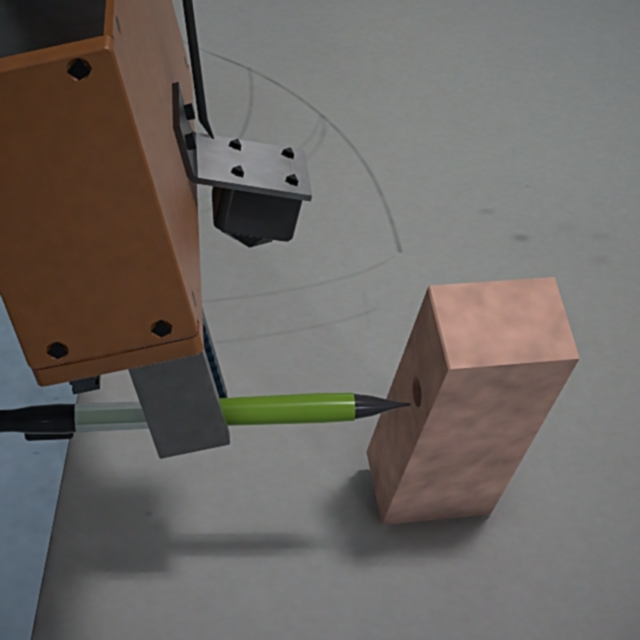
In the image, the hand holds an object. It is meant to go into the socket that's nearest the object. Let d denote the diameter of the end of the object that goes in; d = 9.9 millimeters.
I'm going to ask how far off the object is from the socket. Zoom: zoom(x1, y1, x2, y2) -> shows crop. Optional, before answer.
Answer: zoom(300, 340, 460, 500)
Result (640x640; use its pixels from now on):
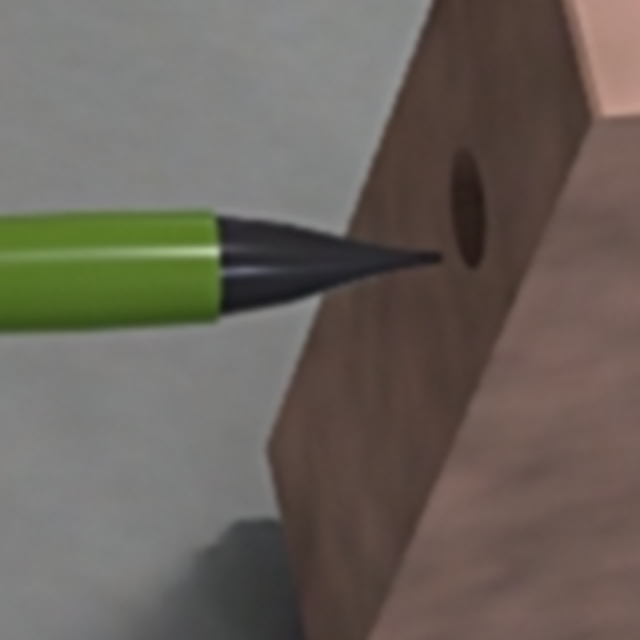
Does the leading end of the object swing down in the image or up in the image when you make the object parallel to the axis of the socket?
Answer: Up
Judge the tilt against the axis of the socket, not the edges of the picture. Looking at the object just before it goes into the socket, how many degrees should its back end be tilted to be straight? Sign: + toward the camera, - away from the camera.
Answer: +7°
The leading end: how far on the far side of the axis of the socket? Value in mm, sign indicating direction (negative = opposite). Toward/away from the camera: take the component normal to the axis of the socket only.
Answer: -6
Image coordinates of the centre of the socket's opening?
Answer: (468, 208)
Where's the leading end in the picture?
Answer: (441, 257)
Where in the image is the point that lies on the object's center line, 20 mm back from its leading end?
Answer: (202, 267)
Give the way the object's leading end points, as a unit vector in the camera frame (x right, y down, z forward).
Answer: [1.00, -0.04, 0.09]
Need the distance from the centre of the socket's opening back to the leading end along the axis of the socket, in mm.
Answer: 4
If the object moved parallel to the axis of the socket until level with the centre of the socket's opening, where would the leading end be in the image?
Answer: (492, 253)
